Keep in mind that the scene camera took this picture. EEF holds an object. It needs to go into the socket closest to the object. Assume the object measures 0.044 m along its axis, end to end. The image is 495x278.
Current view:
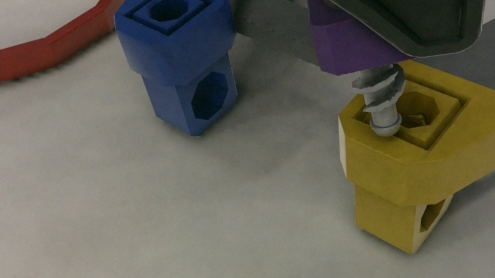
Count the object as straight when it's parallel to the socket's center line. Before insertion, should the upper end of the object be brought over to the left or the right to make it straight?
right
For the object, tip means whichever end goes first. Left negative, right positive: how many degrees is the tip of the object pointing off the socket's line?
10°
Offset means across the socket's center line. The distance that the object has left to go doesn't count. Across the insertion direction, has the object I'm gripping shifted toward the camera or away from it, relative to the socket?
It has shifted toward the camera.
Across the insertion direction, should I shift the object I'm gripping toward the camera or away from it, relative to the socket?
I should shift it away from the camera.
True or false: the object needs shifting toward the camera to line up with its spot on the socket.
False
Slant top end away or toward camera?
toward
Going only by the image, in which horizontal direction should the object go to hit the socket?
Rightward
